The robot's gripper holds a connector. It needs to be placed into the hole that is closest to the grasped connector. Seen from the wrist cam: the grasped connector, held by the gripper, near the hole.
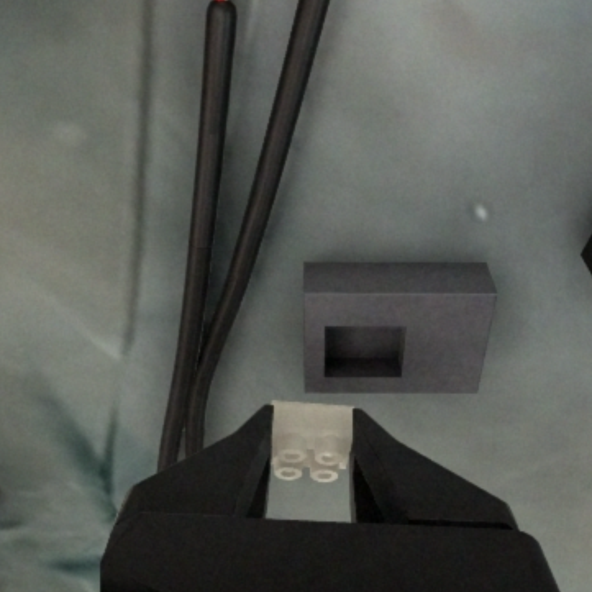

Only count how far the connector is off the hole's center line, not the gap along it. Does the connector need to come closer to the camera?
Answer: Yes.
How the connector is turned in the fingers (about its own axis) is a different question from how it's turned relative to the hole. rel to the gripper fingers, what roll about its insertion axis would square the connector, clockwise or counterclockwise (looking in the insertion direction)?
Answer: counterclockwise
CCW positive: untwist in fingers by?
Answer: +4°
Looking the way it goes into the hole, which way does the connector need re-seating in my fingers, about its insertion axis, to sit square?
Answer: Counterclockwise
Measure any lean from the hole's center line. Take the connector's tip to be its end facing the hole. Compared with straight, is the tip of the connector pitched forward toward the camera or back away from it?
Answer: The tip is pitched forward toward the camera.
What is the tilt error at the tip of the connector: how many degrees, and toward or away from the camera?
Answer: 10° toward the camera
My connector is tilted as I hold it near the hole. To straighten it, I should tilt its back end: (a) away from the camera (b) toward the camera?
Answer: b
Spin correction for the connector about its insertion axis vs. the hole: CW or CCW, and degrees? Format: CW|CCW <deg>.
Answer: CCW 7
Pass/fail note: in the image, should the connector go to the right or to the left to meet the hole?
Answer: To the right
